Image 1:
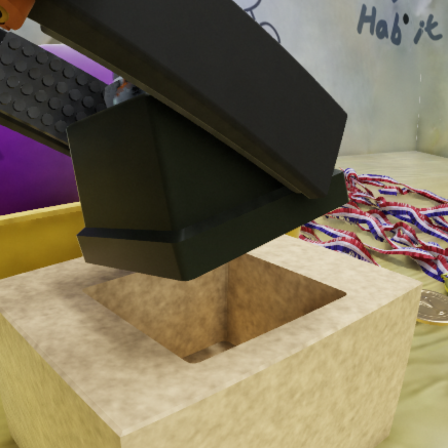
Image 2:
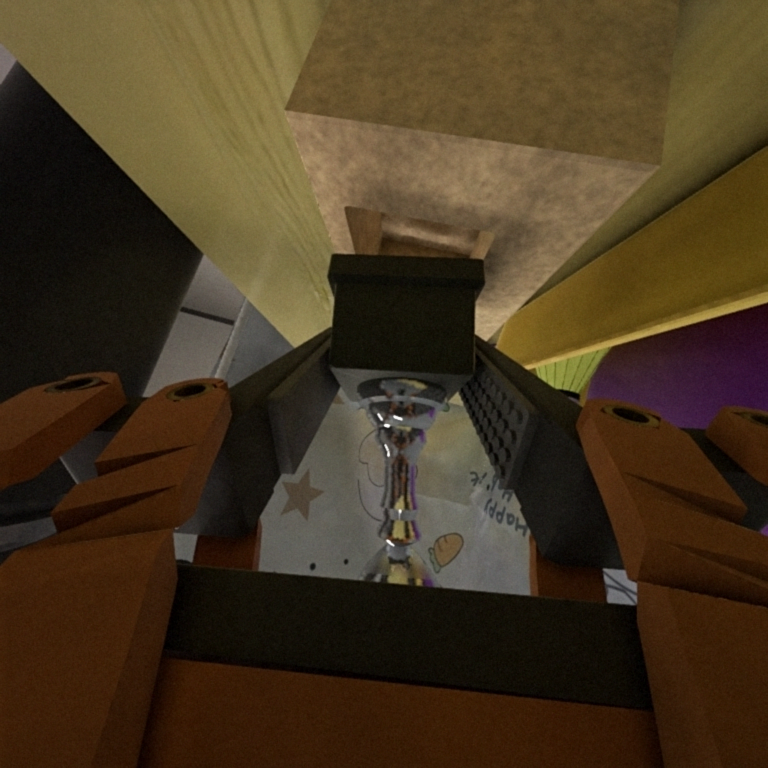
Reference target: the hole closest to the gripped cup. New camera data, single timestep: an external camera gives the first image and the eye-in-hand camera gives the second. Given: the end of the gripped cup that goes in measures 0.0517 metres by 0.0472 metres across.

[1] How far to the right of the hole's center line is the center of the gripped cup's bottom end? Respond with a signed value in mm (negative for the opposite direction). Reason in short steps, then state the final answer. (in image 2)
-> Leading end at (402, 307), hole at (412, 272)
Gap along the axis ≈ 16.2 mm
Pushed straight in, it lands at (412, 272)
Its miss has a component of 0.1 px to the left
Scale that way ≈ 2.44 px/mm
Offset = 0.1 / 2.44 = 0.0 mm
=> 0.0
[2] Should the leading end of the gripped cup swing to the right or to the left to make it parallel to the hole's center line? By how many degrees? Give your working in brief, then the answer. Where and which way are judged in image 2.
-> Leading end at (402, 307)
50 mm back along its center line: (395, 434)
If it were straight, that would be at (367, 430)
The difference has a component of 26.7 px to the right
At about 2.83 px/mm, that's 26.7 / 2.83 = 9.4 mm
Its tail end leans asin(9.4 / 50) = 11° that way, so its leading end points to the left
=> right, 11°
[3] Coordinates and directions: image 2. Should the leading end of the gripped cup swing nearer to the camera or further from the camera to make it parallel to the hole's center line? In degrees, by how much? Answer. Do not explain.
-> nearer, 9°
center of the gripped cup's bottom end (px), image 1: (213, 231)
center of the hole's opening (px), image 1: (213, 291)
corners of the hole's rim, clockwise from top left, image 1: (79, 289), (226, 246), (349, 293), (191, 365)
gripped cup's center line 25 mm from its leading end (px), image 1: (186, 132)
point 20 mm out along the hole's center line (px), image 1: (213, 216)
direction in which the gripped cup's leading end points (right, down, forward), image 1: [0.29, 0.91, 0.31]
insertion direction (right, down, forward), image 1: [0.07, 0.90, 0.42]
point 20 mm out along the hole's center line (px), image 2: (400, 316)
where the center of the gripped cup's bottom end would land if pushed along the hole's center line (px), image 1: (213, 291)
